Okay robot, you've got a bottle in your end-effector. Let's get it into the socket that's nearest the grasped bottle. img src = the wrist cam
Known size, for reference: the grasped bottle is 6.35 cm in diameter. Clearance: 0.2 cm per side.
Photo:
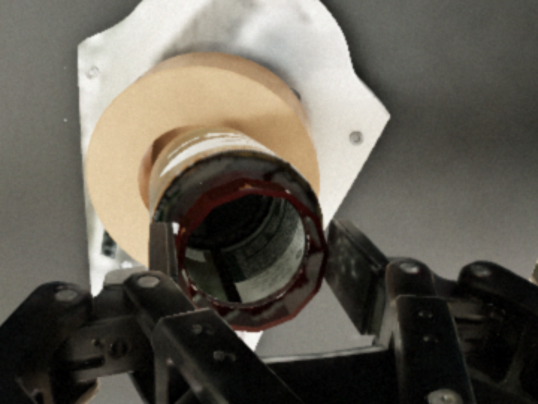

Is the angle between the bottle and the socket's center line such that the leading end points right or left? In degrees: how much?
Left, 10.0 deg

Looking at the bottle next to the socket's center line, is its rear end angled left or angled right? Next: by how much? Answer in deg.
Right, 10.0 deg

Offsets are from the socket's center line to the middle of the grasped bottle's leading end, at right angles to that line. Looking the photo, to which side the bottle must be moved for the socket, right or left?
Left

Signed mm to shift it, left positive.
6.1 mm

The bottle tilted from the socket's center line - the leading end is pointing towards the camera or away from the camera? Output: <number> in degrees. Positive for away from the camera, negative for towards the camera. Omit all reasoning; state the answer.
16.7

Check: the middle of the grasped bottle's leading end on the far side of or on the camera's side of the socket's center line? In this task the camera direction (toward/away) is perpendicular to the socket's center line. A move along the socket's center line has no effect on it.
Camera's side

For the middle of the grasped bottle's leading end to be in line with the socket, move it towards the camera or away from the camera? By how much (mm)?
Away, 6.4 mm

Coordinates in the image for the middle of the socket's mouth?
(199, 185)

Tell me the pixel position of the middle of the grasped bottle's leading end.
(210, 186)

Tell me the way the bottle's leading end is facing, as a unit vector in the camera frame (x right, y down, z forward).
[-0.03, -0.12, 0.99]

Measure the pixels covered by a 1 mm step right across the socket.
1.9

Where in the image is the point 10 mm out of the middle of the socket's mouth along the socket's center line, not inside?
(195, 193)

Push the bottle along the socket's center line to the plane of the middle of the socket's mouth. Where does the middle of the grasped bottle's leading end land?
(213, 178)

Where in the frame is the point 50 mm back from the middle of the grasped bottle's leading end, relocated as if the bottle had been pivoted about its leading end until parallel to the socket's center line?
(194, 234)

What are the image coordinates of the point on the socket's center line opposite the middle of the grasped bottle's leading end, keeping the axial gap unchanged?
(195, 193)
